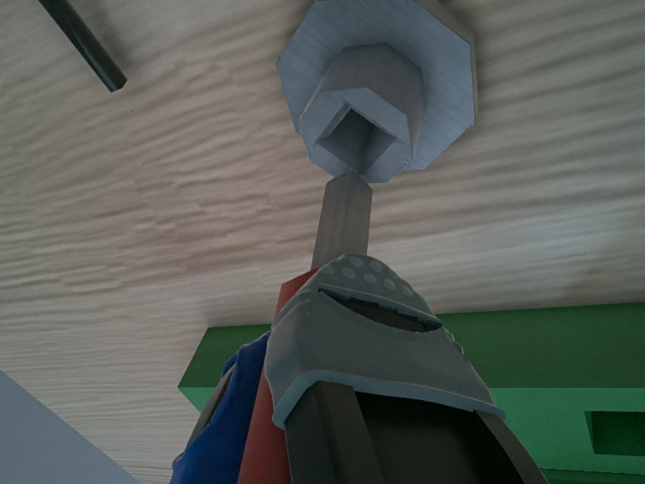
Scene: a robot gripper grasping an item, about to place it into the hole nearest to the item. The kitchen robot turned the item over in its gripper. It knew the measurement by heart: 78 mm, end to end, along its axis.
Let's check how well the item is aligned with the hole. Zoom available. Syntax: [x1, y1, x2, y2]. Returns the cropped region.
[210, 70, 430, 290]
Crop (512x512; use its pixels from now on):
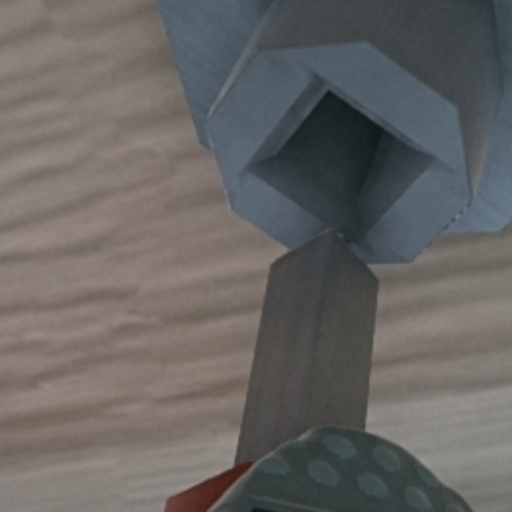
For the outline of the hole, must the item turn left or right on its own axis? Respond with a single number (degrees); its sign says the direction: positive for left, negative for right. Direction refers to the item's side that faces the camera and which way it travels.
19.1
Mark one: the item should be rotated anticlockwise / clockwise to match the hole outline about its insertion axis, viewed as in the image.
anticlockwise
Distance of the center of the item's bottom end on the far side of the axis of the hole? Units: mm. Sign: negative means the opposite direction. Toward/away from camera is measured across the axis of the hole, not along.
8.6
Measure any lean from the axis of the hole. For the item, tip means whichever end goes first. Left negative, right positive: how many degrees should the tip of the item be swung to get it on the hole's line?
8.3°
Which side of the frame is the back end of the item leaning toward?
Right
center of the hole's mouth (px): (337, 162)
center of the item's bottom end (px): (326, 260)
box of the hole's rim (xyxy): [251, 80, 428, 237]
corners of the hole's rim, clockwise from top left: (318, 80), (428, 158), (354, 237), (251, 167)
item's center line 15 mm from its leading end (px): (311, 369)
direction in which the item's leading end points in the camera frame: [0.12, -0.71, 0.69]
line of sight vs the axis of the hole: 36.4°
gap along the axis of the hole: 3.3 mm
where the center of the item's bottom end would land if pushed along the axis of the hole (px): (334, 239)
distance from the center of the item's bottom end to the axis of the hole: 8.9 mm
